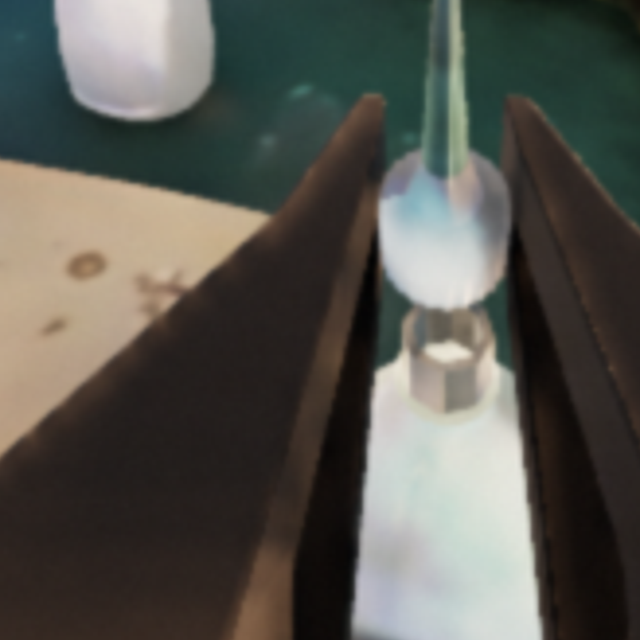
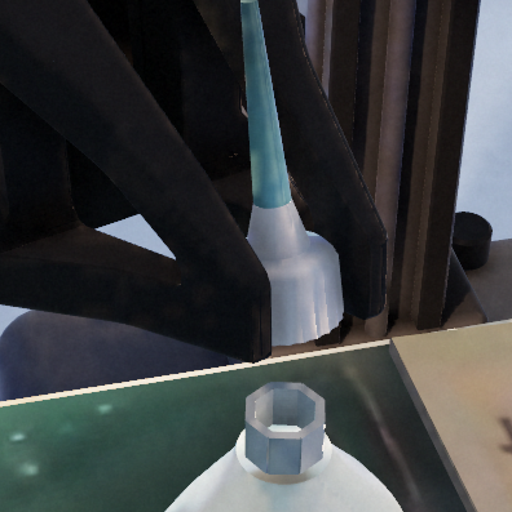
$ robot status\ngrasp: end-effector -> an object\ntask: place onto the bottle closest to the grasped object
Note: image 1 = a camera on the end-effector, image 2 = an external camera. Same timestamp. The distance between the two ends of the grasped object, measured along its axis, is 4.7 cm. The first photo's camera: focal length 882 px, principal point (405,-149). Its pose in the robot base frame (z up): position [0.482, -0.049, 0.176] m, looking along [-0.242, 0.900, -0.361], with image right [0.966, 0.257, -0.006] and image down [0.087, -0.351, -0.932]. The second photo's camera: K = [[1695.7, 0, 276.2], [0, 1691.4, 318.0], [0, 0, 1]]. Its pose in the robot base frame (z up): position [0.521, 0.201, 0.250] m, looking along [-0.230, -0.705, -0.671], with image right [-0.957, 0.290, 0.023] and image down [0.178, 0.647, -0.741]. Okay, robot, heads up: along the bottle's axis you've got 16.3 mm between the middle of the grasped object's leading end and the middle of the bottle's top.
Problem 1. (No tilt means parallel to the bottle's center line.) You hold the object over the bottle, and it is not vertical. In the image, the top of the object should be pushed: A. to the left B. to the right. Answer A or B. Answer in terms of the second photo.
B

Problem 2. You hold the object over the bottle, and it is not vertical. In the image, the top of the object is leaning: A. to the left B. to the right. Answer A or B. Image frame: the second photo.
A

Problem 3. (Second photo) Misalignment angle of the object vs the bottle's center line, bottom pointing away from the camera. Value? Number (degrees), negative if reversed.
-13.5

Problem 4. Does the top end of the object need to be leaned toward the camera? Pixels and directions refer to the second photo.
Yes

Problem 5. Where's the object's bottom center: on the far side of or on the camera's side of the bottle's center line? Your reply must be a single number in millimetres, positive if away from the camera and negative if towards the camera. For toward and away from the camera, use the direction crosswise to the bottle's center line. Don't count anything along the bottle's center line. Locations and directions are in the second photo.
1.7

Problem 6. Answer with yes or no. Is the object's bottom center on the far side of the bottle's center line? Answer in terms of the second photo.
Yes
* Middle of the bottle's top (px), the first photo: (447,330)
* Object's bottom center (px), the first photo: (444,245)
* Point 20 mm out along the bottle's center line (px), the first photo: (449,212)
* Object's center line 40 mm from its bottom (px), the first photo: (445,26)
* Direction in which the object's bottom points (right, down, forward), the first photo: [0.02, 0.80, 0.60]
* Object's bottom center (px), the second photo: (286,319)
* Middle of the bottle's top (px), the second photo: (285,409)
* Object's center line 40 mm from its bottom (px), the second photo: (255,49)
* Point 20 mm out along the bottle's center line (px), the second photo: (289,308)
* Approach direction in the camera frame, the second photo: [-0.02, 0.74, 0.67]
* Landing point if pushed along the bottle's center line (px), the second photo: (283,401)
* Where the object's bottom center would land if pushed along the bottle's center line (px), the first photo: (442,341)
